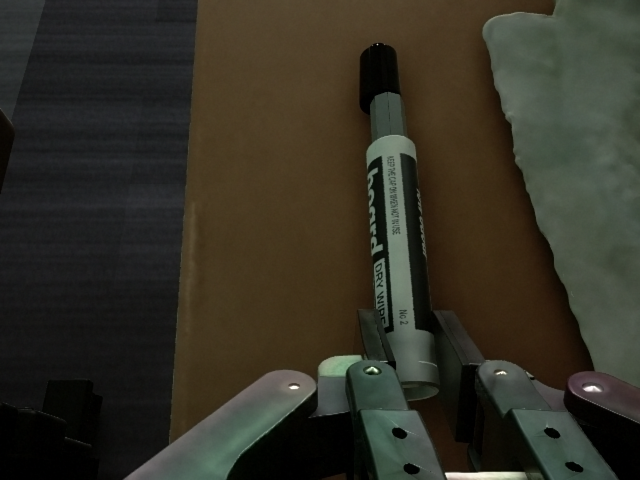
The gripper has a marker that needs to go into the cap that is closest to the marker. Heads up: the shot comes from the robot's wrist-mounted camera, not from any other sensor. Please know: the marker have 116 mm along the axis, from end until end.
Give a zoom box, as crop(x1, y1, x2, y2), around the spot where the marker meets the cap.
crop(300, 30, 450, 180)
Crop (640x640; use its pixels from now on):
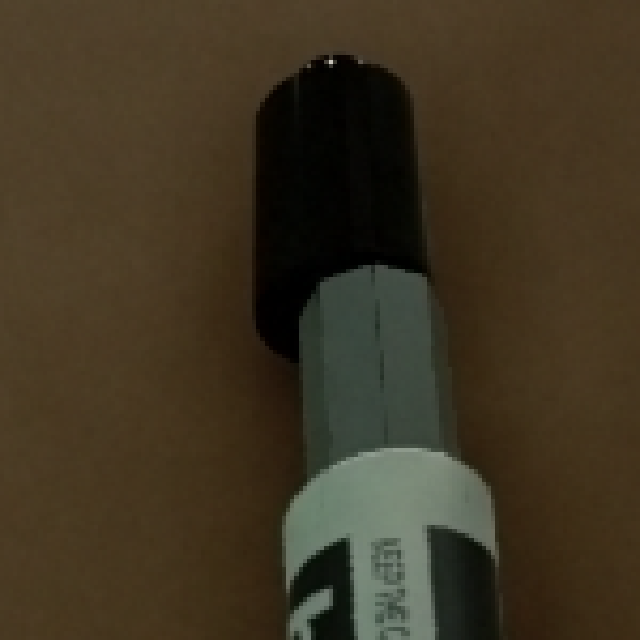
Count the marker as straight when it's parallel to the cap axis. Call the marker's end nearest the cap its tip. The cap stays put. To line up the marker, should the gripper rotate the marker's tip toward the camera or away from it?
Rotate the tip 5.2° toward the camera.
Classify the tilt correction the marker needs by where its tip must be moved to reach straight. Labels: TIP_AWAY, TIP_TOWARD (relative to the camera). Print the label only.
TIP_TOWARD
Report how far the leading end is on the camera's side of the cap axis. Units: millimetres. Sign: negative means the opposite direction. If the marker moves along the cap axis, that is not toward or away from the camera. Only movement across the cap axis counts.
4
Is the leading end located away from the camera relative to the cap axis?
No
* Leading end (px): (371, 316)
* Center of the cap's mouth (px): (343, 310)
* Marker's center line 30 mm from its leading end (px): (390, 564)
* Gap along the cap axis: 4 mm
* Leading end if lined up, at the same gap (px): (345, 344)
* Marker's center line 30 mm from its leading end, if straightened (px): (387, 583)
